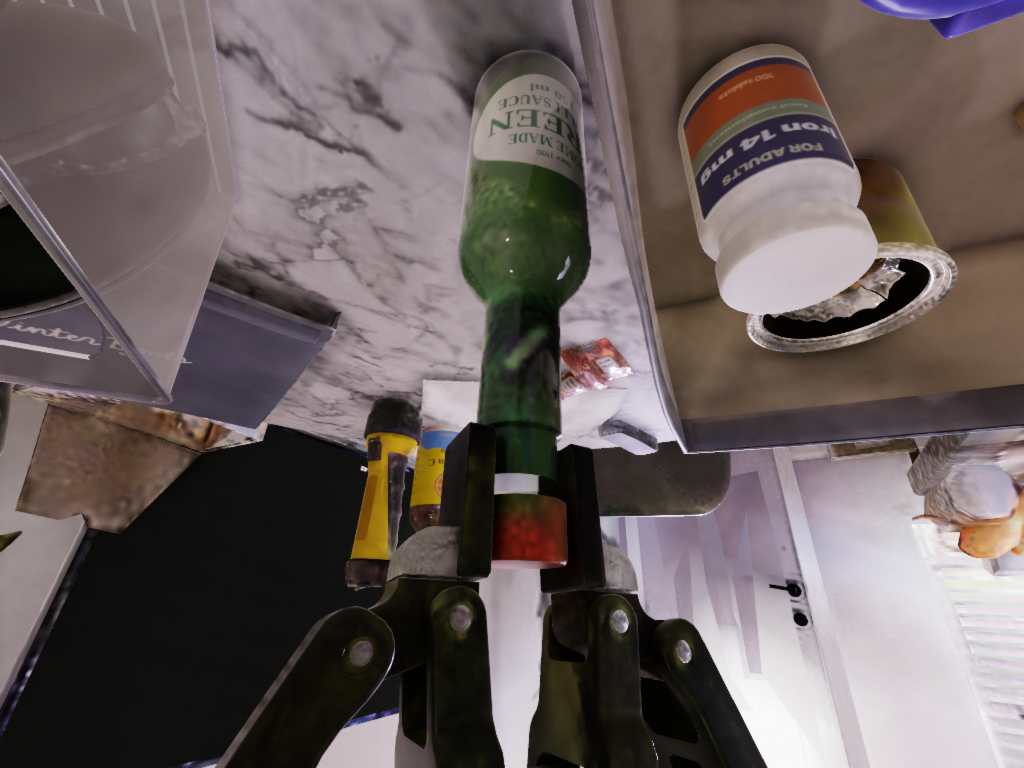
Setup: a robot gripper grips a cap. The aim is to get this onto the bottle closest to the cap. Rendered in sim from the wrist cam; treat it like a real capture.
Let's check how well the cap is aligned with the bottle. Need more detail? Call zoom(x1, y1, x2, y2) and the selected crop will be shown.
zoom(460, 450, 610, 600)
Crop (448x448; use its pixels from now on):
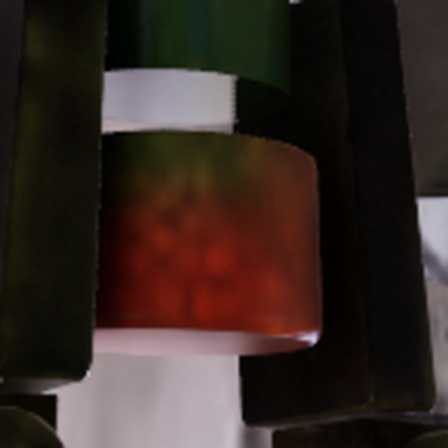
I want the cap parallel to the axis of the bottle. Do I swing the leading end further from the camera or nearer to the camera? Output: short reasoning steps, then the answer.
If it were straight, the cap would be seen about 80° from end-on
It's seen about 78° from end-on
Its rear end leans 80 - 78 = 2° nearer to the camera, so its leading end points further from the camera
=> nearer
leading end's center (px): (173, 161)
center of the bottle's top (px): (170, 100)
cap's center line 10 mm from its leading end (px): (172, 278)
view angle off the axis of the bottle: 77°
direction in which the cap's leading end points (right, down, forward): [0.02, -0.88, 0.47]
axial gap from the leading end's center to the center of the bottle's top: 6.0 mm
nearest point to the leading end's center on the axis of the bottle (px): (168, 164)
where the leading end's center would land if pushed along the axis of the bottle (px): (175, 96)
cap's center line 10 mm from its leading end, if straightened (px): (170, 278)
